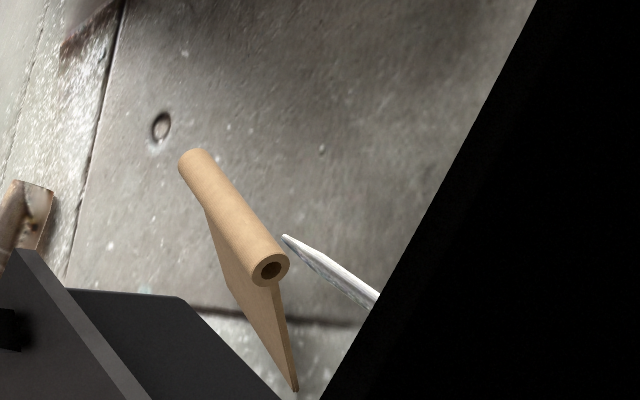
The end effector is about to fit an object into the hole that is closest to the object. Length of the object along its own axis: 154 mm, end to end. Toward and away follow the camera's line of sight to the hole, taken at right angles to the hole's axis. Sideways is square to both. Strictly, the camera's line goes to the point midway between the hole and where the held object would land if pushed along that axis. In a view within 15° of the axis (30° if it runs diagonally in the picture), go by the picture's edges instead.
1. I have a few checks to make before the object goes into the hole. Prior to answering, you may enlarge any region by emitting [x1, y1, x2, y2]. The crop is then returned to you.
[220, 170, 370, 320]
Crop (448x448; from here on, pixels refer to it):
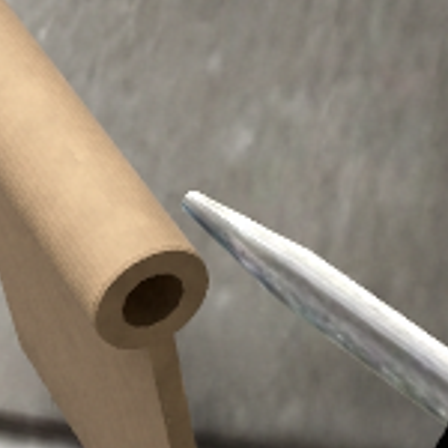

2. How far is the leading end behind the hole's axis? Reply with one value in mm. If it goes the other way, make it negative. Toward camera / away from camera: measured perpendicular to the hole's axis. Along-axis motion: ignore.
-10

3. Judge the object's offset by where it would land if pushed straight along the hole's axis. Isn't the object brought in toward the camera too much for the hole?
Yes

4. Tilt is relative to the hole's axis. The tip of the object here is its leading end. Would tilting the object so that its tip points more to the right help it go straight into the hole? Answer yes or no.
yes

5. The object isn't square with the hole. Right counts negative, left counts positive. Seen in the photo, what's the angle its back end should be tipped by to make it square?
13°
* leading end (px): [189, 200]
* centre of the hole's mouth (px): [153, 300]
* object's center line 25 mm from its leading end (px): [390, 345]
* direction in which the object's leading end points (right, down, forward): [-0.69, -0.44, 0.58]
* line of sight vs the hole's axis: 50°
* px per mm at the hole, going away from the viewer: 6.9
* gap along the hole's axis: 1 mm
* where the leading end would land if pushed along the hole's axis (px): [182, 190]
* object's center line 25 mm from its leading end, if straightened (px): [333, 384]
